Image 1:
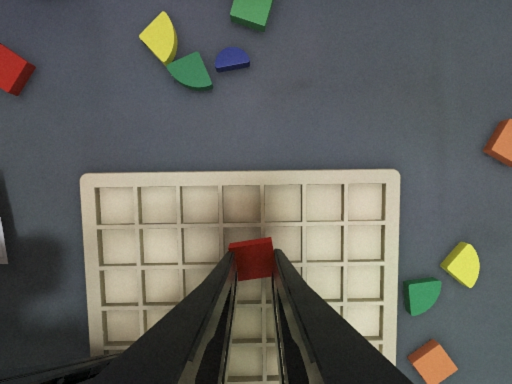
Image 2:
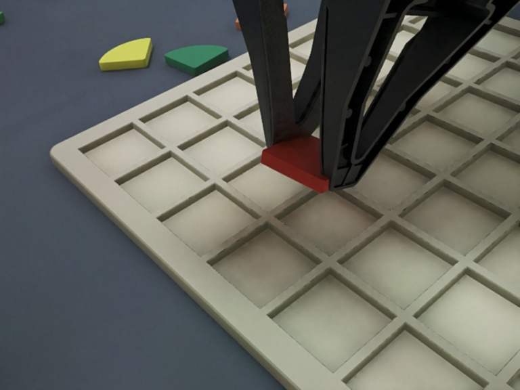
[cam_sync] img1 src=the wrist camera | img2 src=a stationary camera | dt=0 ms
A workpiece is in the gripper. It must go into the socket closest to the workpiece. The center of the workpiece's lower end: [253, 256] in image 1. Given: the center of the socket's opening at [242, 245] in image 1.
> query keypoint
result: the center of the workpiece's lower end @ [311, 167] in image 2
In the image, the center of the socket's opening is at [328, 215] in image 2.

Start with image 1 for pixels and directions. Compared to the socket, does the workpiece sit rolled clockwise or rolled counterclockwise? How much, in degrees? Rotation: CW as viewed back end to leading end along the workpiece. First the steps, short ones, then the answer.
Across its leading end, its midline runs from [233, 259] to [274, 253]
Matched to the socket, that would run from [233, 256] to [274, 256]
So it's rolled about 10° counterclockwise
So: 10 deg counterclockwise

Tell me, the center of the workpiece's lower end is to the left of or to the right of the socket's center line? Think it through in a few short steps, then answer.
Leading end at [253, 256], socket at [242, 245]
Gap along the axis ≈ 16.3 mm
Pushed straight in, it lands at [254, 246]
Its miss has a component of 11.8 px right
Scale that way ≈ 1.4 px/mm
Offset = 11.8 / 1.4 = 8.4 mm
So: right

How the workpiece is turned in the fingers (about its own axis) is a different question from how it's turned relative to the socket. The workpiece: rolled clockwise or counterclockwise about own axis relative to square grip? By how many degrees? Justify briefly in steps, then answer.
Across its leading end, its midline runs from [233, 259] to [274, 253]
Square in the fingers, that would run from [233, 256] to [274, 256]
So it's rolled about 11° counterclockwise
So: 11 deg counterclockwise

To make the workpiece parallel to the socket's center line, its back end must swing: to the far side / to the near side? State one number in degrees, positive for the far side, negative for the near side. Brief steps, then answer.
If it were straight, the workpiece would be seen about 25° from end-on
It's seen about 42° from end-on
Its back end leans 42 - 25 = 17° to the far side, so its leading end points to the near side
So: -17

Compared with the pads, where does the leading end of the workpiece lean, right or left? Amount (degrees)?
Unclear from this view: somewhere between 21 deg left and 8 deg right. I'd look again from closer, or from another side.

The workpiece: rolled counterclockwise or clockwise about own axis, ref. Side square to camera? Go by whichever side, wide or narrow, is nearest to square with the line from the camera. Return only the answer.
counterclockwise
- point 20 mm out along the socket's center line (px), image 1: [239, 258]
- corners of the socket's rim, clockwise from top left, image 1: [223, 227], [260, 226], [261, 263], [224, 264]
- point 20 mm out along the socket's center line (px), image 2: [328, 170]
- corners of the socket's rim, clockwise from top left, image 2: [274, 216], [327, 180], [383, 215], [329, 256]
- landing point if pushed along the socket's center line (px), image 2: [312, 203]
